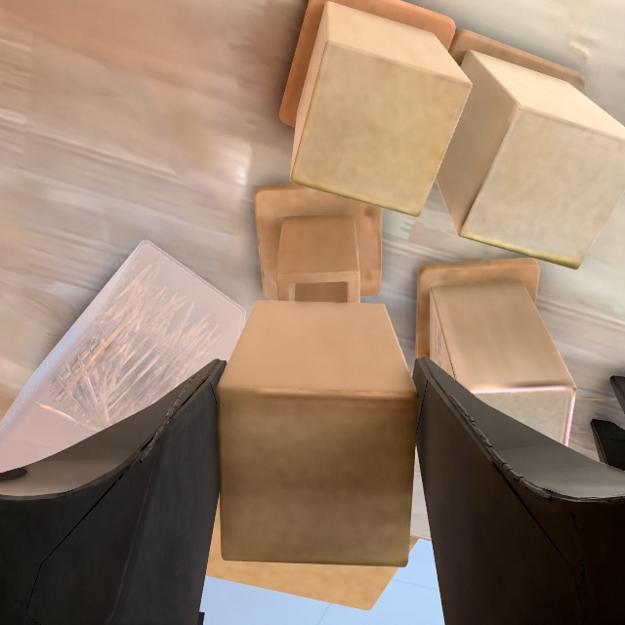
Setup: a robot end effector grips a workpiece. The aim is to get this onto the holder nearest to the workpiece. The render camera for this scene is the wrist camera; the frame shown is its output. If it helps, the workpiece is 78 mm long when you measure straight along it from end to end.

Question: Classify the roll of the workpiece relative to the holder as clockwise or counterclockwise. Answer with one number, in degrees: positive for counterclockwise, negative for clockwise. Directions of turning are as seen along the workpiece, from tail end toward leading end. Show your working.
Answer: Across its leading end, its midline runs from (255,362) to (382,365)
Matched to the holder, that would run from (255,366) to (383,361)
So it's rolled about 4° clockwise
Answer: -4

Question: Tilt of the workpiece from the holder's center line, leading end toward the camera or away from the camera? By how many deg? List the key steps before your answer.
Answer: If it were straight, the workpiece would be seen about 38° from end-on
It's seen about 19° from end-on
Its tail end leans 38 - 19 = 19° toward the camera, so its leading end points away from the camera
Answer: Away, 19 degrees

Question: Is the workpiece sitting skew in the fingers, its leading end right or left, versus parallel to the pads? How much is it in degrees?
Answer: Left, 1 degree

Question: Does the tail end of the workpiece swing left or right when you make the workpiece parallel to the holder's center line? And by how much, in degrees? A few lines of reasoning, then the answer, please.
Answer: Leading end at (319,363)
50 mm back along its center line: (317,427)
If it were straight, that would be at (318,478)
The difference has a component of 0.9 px left
At about 3.82 px/mm, that's 0.9 / 3.82 = 0.2 mm
Its tail end leans asin(0.2 / 50) = 0° that way
Answer: 0 degrees

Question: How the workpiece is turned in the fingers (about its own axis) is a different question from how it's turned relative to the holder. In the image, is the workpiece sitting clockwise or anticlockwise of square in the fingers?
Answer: clockwise
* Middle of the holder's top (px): (319,307)
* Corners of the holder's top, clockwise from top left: (274,273), (360,270), (361,339), (281,342)
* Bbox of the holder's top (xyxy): [274, 270, 361, 342]
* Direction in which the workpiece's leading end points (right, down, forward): [0.02, -0.25, 0.97]
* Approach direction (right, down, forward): [0.01, -0.54, 0.84]
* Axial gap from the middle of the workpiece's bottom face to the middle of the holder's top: 37.5 mm
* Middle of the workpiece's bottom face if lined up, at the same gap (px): (318,368)
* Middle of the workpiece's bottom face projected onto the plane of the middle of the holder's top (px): (319,303)
